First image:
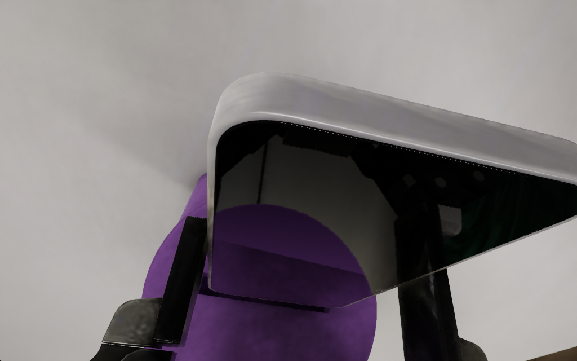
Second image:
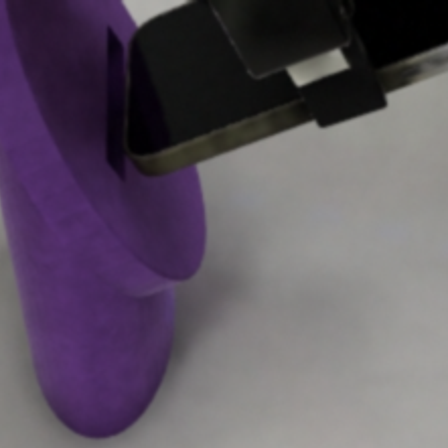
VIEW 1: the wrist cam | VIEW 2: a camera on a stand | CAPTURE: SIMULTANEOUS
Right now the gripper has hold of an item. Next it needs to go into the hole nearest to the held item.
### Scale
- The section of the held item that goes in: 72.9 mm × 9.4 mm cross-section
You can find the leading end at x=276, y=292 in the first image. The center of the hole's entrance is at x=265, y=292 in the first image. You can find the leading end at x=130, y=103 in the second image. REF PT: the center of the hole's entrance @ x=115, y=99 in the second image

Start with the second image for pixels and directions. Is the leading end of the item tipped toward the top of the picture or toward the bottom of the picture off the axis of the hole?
up
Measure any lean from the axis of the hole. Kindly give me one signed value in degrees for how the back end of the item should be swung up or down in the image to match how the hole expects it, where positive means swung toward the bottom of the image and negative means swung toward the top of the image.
-4°
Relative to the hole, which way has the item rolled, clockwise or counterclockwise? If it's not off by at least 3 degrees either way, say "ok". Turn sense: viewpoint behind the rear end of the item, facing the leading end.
ok
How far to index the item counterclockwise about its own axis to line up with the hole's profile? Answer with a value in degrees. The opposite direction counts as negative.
-1
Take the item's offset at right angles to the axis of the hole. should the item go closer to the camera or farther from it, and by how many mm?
farther from the camera, 4.2 mm
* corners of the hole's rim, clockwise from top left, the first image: x=201, y=272, x=330, y=292, x=329, y=313, x=196, y=293
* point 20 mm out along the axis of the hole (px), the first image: x=269, y=287
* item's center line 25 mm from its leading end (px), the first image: x=285, y=283
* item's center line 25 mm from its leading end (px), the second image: x=196, y=77
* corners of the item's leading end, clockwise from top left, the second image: x=126, y=38, x=139, y=56, x=134, y=174, x=120, y=155
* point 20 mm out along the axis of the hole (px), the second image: x=166, y=75
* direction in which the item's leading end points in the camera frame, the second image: [-0.89, 0.29, 0.35]
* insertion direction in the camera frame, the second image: [-0.87, 0.35, 0.34]
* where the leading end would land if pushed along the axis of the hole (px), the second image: x=116, y=110
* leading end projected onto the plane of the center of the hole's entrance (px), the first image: x=274, y=293
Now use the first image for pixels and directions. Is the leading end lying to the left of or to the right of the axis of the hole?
right
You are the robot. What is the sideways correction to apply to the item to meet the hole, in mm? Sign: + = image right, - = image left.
-5.3 mm
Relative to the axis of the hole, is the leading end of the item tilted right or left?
left
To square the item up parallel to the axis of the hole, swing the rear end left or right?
left
